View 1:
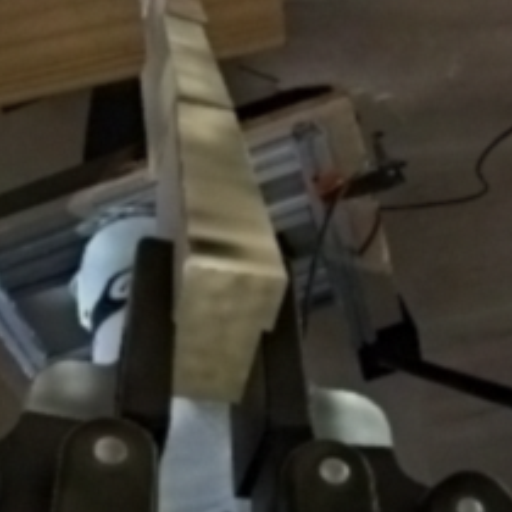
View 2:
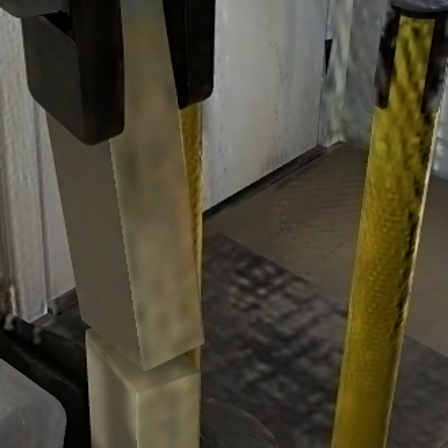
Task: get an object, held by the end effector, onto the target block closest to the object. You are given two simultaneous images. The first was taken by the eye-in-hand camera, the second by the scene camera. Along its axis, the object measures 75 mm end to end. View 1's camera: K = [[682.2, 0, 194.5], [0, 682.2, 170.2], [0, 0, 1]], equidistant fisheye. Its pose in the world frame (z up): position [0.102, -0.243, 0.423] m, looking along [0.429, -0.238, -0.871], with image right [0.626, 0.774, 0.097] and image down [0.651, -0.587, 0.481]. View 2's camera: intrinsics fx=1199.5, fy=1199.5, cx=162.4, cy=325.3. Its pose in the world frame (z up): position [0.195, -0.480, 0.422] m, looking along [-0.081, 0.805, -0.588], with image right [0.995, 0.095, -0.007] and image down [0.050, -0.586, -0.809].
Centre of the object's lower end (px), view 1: [194, 153]
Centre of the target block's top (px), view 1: [191, 144]
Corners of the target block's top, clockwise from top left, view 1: [177, 92], [236, 107], [204, 192], [149, 180]
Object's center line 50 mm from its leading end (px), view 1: [208, 259]
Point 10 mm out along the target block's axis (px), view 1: [195, 163]
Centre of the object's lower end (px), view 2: [142, 331]
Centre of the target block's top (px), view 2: [141, 349]
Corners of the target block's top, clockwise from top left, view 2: [83, 329], [146, 309], [202, 371], [136, 394]
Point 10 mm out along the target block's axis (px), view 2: [140, 310]
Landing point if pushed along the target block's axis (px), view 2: [142, 349]
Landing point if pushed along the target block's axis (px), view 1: [192, 144]

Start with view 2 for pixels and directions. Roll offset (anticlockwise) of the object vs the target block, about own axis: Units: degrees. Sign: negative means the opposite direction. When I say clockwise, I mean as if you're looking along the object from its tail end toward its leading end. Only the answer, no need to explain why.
6

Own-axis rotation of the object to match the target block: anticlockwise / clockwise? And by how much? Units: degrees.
Clockwise, 6°

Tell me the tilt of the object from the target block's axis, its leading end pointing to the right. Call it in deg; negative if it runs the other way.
5

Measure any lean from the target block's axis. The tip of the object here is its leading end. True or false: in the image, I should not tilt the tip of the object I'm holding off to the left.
False

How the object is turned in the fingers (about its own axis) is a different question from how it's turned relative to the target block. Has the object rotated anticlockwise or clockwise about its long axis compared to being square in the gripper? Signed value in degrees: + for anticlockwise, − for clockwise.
-1

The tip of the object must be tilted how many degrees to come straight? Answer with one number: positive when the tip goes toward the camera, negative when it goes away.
-2°

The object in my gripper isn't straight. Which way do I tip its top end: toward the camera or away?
Toward the camera.

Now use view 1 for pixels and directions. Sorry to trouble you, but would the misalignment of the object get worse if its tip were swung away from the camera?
Yes

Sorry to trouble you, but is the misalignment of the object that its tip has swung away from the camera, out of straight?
Yes
